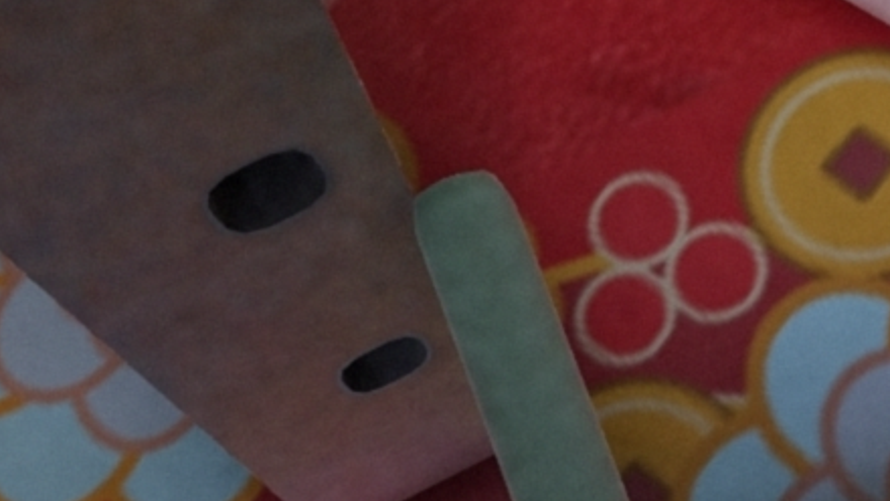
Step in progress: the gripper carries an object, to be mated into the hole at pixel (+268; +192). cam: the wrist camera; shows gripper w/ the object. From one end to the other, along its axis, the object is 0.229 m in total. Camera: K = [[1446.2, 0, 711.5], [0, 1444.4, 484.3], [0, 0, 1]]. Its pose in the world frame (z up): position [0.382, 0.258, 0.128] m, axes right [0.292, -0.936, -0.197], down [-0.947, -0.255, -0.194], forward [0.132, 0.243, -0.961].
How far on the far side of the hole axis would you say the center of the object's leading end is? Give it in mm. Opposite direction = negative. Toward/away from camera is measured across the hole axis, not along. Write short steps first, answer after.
Leading end at (453, 186), hole at (268, 192)
Gap along the axis ≈ 3.9 mm
Pushed straight in, it lands at (426, 135)
Its miss has a component of 15.1 px away from the camera
Scale that way ≈ 9.68 px/mm
Offset = 15.1 / 9.68 = 1.6 mm
Answer: +1.6
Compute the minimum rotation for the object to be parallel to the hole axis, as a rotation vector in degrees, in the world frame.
[-1, 1, 7]
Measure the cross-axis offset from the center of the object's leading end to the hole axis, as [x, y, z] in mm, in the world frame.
[-6.6, 6.4, 3.5]
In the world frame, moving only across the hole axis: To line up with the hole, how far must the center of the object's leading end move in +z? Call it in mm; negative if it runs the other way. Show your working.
Move right ≈ -9.7 mm, along [0.71, -0.68, -0.20]
Move away from the camera ≈ -1.6 mm, along [-0.14, 0.14, -0.98]
z: -9.7 × -0.2 + -1.6 × -0.98 = 3.5 mm
Answer: +3.5
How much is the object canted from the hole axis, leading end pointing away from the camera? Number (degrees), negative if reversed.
-2
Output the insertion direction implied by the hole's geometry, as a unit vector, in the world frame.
[0.69, 0.72, 0.00]
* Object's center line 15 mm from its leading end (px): (538, 412)
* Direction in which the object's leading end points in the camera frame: [-0.36, -0.90, 0.24]
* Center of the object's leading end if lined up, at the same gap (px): (294, 245)
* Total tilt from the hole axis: 7°
